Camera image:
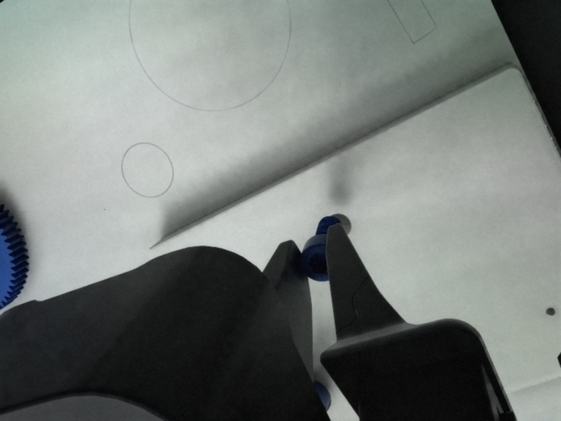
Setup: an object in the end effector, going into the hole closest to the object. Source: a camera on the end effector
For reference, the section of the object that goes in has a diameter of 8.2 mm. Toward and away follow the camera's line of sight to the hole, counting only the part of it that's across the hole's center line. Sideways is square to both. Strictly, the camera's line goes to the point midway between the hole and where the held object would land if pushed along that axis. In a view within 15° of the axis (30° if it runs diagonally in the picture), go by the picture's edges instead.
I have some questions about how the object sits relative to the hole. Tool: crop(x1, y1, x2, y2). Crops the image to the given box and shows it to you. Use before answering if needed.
crop(290, 180, 390, 280)
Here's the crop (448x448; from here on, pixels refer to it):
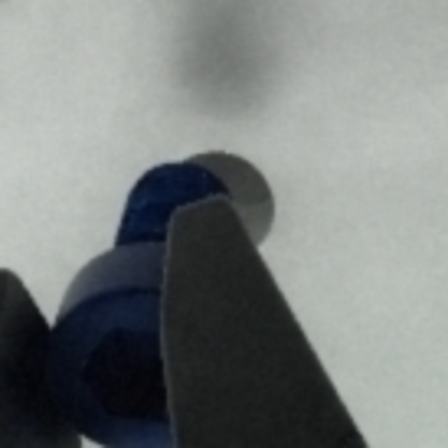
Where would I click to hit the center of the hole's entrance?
(217,206)
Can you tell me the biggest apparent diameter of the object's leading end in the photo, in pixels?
108 px
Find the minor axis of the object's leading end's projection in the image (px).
97 px
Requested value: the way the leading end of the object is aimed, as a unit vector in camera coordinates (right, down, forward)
[0.18, -0.36, 0.91]
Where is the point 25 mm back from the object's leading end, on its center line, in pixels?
(140,350)
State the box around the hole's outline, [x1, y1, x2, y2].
[161, 152, 273, 260]
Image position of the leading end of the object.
(180,208)
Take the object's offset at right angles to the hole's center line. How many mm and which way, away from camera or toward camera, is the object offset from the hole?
2 mm toward the camera.
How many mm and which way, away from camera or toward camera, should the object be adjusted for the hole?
2 mm away from the camera.
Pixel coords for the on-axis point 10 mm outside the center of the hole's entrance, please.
(196,247)
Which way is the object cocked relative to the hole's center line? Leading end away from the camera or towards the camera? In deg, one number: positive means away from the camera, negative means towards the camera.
-3
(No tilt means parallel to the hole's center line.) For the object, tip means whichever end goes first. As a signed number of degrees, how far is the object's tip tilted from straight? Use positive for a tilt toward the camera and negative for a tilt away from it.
+3°
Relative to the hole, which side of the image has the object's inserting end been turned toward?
Left
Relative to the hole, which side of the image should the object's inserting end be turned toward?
Right
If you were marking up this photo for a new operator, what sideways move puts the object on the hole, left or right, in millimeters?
Right, 2 mm
